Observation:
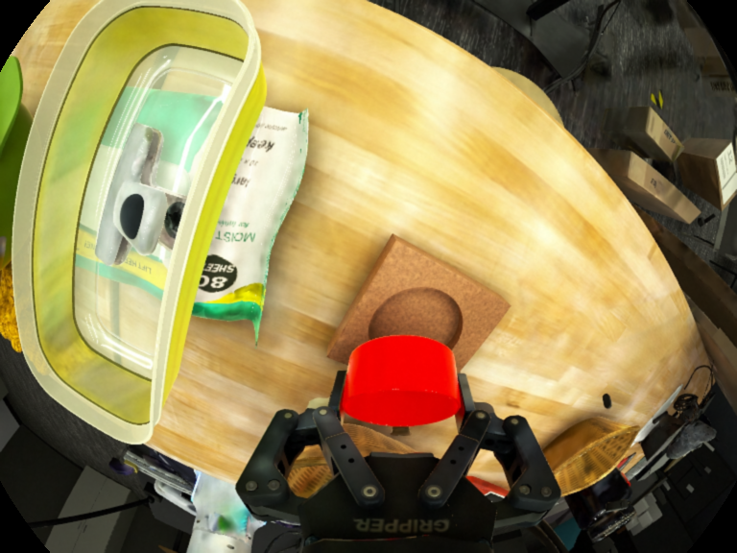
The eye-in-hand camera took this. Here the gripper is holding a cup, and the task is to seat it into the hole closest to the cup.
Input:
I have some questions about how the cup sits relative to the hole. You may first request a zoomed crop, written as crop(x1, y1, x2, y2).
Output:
crop(320, 220, 530, 430)
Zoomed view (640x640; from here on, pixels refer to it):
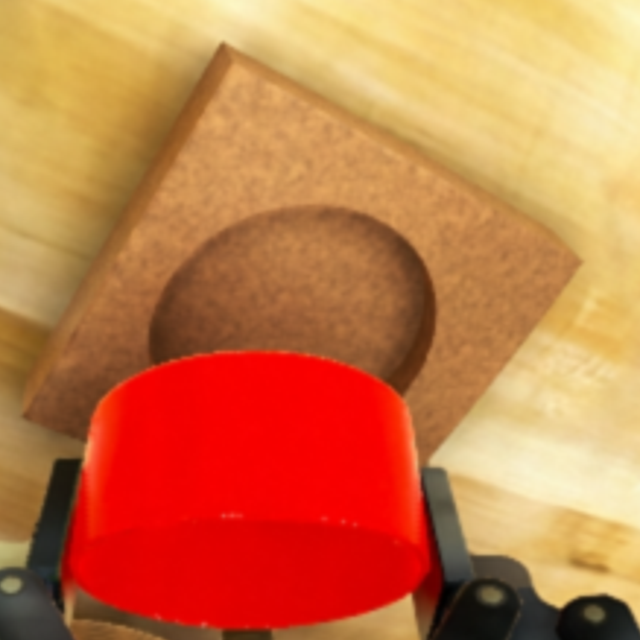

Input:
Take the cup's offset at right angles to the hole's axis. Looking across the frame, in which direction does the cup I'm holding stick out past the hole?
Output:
To the left.

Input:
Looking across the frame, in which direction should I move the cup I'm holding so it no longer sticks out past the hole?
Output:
To the right.

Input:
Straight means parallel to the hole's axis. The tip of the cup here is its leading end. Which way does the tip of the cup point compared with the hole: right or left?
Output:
Right

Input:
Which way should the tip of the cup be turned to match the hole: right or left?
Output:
Left

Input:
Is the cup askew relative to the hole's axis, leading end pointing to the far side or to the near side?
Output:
near side

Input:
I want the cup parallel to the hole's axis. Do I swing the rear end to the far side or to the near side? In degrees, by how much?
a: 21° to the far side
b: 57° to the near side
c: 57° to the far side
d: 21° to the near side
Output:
d

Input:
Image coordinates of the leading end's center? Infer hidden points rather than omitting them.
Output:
(251, 432)

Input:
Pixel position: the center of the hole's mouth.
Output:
(296, 340)

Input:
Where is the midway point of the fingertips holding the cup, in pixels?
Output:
(249, 481)

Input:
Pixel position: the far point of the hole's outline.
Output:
(323, 445)

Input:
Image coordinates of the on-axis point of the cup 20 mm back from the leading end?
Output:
(250, 515)

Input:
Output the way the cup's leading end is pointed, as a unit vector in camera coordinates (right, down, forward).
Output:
[0.07, -0.71, 0.70]

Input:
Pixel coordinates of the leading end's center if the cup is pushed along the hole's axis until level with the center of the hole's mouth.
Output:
(233, 357)

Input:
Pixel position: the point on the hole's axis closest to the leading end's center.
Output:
(321, 412)
